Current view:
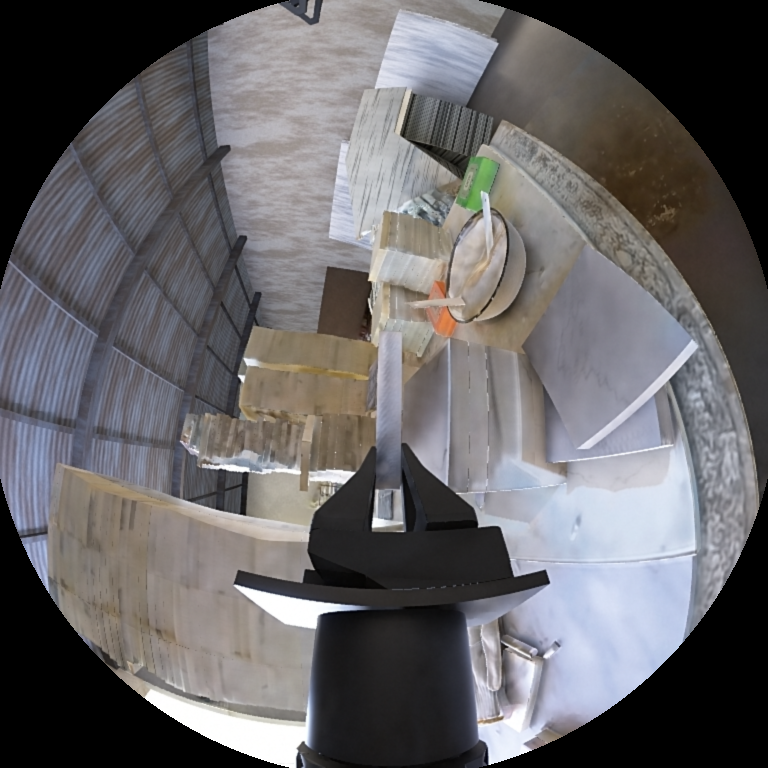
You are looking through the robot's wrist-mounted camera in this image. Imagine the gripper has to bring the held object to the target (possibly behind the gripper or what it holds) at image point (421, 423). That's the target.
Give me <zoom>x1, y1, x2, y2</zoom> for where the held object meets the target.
<zoom>250, 210, 560, 520</zoom>
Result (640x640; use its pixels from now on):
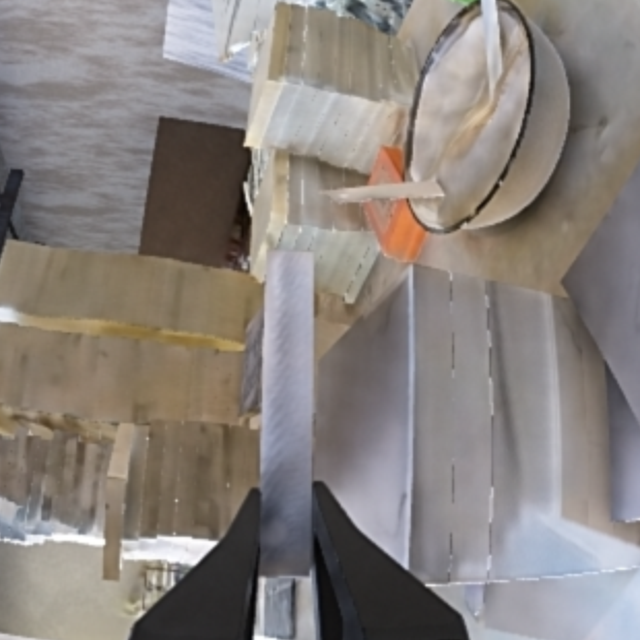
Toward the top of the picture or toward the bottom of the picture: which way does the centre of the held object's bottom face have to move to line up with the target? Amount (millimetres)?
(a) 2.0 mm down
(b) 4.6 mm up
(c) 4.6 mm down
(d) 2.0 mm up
c
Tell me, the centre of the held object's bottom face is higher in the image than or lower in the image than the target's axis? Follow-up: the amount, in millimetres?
higher, 4.6 mm
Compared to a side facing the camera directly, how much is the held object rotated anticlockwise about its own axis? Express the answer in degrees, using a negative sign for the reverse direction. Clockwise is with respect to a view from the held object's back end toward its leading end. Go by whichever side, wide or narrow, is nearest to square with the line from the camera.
7
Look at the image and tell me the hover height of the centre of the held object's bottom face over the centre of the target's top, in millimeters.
21.4 mm
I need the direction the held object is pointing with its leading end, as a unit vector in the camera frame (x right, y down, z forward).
[1.00, 0.03, 0.02]
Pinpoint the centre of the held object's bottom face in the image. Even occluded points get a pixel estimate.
[301, 424]
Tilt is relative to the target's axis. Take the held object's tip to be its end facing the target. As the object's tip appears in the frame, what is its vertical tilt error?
Tip tilted up
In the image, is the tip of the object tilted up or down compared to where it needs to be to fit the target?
up
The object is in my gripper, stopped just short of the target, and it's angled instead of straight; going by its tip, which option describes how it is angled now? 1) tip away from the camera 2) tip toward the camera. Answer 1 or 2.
2
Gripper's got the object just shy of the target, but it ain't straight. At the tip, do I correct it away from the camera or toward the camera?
Away
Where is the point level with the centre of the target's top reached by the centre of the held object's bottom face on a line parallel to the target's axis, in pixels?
[354, 429]
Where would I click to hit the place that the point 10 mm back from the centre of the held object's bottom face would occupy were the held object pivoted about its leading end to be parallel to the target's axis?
[275, 421]
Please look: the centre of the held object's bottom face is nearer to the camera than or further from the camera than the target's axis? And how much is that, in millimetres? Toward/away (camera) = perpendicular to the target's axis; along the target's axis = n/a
Can't tell exactly from this view: probably between 1.0 mm nearer and 9.0 mm further. A closer look or another angle would help.
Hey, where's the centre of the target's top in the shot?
[353, 441]
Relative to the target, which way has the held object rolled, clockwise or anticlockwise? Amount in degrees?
clockwise, 3°
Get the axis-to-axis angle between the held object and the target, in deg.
12°
